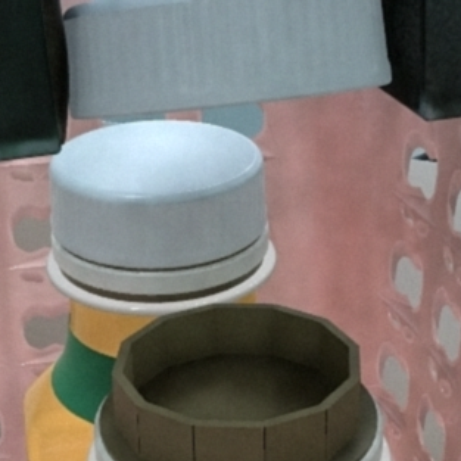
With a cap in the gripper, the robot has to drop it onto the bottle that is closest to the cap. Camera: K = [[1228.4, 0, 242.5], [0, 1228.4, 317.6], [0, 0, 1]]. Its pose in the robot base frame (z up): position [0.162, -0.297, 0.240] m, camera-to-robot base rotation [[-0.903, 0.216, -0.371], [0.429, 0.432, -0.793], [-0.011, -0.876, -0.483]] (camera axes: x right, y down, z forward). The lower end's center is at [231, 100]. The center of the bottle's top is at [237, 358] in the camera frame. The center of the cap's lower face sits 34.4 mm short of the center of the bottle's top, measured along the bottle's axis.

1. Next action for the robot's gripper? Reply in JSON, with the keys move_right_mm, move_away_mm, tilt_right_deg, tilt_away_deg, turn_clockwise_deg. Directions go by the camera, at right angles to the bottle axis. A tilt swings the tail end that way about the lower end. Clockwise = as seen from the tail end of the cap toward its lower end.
{"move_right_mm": 0.3, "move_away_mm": -3.4, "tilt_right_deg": 6, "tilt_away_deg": -17, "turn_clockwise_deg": 0}
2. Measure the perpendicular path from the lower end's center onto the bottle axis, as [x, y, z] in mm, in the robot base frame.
[1.1, 3.2, 0.0]
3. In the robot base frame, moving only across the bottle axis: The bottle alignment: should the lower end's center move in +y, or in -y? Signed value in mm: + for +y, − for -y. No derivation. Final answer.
3.2
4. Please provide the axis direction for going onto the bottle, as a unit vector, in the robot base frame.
[0.00, 0.00, -1.00]
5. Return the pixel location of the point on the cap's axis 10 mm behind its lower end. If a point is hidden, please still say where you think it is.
[221, 16]
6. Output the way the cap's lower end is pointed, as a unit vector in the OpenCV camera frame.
[0.11, 0.97, 0.21]
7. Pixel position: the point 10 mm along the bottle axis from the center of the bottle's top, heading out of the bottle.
[236, 291]
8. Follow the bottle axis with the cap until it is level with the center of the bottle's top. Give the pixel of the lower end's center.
[235, 345]
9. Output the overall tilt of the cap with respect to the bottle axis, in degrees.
18°
